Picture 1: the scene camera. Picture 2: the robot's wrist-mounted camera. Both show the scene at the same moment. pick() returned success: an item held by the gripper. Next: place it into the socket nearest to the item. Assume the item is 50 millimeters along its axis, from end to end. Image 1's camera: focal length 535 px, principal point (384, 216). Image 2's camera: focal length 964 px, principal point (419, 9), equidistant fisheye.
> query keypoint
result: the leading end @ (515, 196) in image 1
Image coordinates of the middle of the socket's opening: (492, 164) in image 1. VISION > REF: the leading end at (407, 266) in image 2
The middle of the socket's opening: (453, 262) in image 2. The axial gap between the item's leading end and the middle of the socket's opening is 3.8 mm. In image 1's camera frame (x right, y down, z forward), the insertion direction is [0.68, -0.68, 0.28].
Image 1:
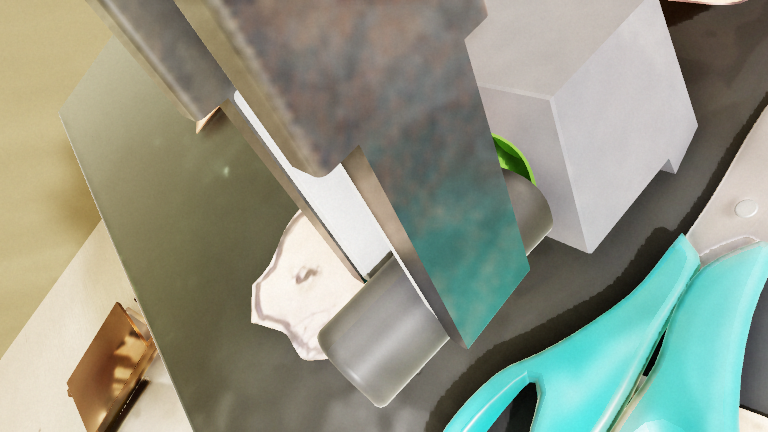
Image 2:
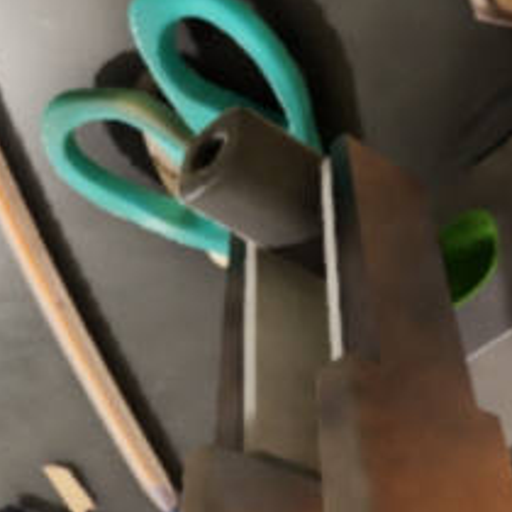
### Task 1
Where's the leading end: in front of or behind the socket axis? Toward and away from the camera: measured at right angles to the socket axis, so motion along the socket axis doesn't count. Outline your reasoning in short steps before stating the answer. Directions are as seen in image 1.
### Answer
Image 1: leading end at (515, 196), socket at (492, 164)
Image 2: leading end at (407, 266), socket at (453, 262)
Let g be the gap along the axis, d the offset away from image 1's camera, and s the offset to the right in image 1
s ≈ 8.1 mm
In image 1 it looks 1.7 mm out along the axis: 0.88 g + 0.47 d - 0.02 s = 1.7
In image 2 it looks 5.4 mm across the axis (down is positive): -0.96 d + 0.26 s = 5.4
Solving: g = 3.9 mm, d = -3.4 mm
So: in front
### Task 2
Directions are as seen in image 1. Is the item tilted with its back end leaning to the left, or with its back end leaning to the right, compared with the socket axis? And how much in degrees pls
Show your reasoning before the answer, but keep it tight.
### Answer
Leading end at (515, 196)
30 mm back along its center line: (417, 299)
If it were straight, that would be at (419, 302)
The difference has a component of 3.8 px to the left
At about 5.31 px/mm, that's 3.8 / 5.31 = 0.7 mm
Its back end leans asin(0.7 / 30) = 1° that way, so its leading end points to the right
So: left, 1°
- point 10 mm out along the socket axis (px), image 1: (463, 195)
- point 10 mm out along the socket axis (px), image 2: (418, 241)
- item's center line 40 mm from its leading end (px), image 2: (249, 173)
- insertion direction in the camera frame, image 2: [0.68, 0.55, 0.48]
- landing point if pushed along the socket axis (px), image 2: (420, 274)
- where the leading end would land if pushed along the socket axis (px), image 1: (526, 184)
